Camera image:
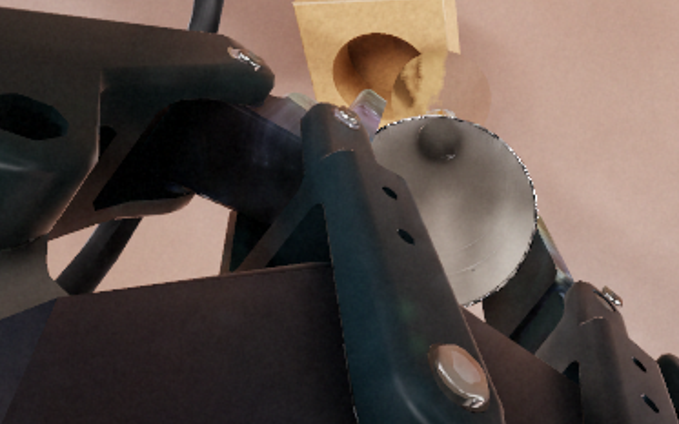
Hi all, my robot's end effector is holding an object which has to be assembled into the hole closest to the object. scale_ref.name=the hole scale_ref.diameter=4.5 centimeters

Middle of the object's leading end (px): (441, 99)
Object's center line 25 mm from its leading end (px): (440, 114)
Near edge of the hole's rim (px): (393, 35)
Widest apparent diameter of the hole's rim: 101 px
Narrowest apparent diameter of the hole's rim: 85 px
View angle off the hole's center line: 32°
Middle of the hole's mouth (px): (381, 78)
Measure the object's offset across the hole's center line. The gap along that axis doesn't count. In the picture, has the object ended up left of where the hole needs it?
No
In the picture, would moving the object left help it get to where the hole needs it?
Yes
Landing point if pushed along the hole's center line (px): (443, 88)
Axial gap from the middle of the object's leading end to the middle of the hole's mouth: 9 mm
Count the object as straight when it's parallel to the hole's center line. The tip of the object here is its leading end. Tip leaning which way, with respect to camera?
Away from the camera.
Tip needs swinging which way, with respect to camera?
Toward the camera.
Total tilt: 19°
